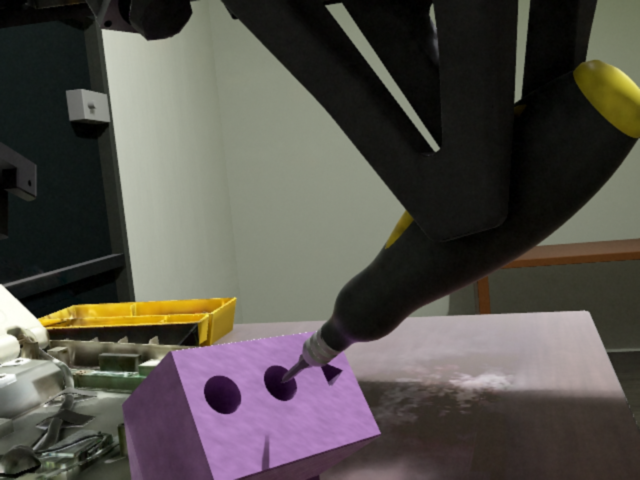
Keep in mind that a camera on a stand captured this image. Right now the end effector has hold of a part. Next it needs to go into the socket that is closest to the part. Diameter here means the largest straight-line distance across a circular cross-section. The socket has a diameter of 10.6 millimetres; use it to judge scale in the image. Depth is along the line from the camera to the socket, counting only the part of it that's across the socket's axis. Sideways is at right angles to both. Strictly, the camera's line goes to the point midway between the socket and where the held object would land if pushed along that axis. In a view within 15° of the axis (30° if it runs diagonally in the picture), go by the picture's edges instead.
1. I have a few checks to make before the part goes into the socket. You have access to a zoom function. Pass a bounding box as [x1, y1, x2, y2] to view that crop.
[180, 310, 350, 480]
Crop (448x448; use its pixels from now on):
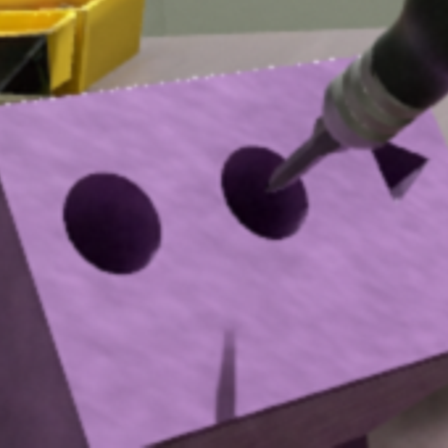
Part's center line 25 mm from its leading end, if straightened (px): (409, 69)

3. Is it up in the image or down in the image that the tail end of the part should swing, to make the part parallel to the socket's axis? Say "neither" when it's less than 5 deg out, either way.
neither

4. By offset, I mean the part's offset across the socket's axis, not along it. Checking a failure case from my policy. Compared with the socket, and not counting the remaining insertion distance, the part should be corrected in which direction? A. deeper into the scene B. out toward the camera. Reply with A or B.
A
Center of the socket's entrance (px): (265, 192)

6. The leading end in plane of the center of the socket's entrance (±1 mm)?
No
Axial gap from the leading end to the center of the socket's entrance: 7 mm
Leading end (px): (267, 190)
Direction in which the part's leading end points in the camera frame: [-0.55, 0.57, 0.61]
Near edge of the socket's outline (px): (235, 217)
